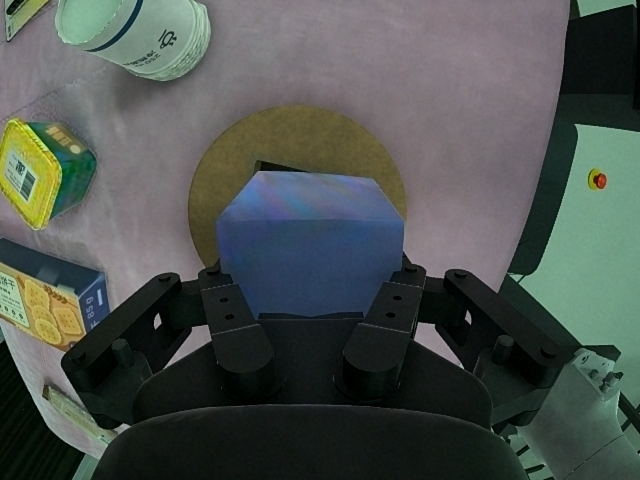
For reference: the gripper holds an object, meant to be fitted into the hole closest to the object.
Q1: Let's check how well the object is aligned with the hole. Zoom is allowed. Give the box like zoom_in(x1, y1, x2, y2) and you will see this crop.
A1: zoom_in(160, 30, 440, 310)
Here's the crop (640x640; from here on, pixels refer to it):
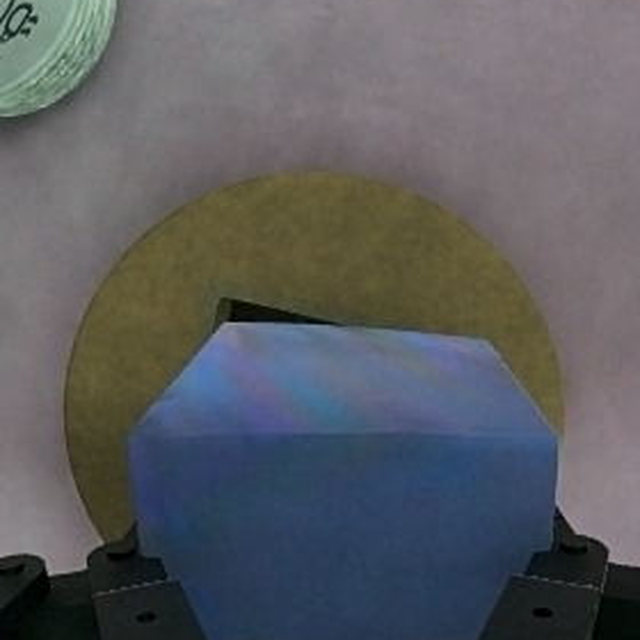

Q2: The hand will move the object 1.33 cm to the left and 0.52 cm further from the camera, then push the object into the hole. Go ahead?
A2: No. Turn the object 11 deg clockwise, as seen from its tail end. Then make that move, and slide it straight in.
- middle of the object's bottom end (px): (353, 460)
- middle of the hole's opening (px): (309, 438)
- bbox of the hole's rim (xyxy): [180, 296, 452, 565]
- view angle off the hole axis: 18 deg
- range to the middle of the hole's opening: 21.8 cm
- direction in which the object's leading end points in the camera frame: [-0.01, -0.37, 0.93]
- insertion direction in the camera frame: [-0.01, -0.35, 0.94]
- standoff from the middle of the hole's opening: 3.17 cm
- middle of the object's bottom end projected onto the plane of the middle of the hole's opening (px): (354, 426)
